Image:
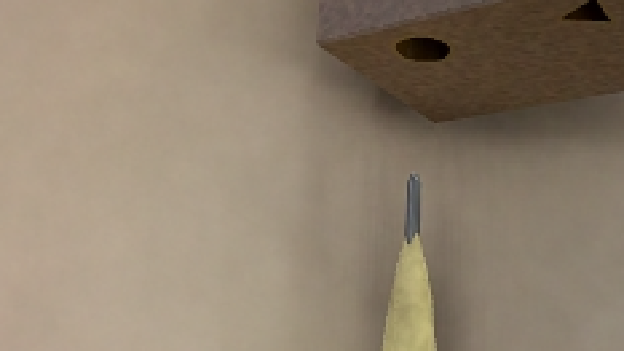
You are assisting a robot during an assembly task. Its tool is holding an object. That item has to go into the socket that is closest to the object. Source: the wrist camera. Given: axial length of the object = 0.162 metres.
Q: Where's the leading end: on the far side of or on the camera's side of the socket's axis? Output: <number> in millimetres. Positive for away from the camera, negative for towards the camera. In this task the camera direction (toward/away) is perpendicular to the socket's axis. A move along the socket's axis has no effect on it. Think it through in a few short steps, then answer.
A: Leading end at (414, 174), socket at (423, 49)
Gap along the axis ≈ 15.1 mm
Pushed straight in, it lands at (419, 73)
Its miss has a component of 24.1 px away from the camera
Scale that way ≈ 3.13 px/mm
Offset = 24.1 / 3.13 = 7.7 mm
Answer: 7.7
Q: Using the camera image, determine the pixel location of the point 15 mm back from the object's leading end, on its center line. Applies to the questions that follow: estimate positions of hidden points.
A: (411, 279)
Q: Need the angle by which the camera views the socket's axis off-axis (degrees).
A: 64
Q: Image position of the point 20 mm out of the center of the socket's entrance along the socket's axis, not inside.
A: (416, 192)
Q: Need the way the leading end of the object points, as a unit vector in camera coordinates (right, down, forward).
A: [0.02, -0.98, 0.18]
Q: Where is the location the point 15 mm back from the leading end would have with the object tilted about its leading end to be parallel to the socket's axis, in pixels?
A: (410, 279)
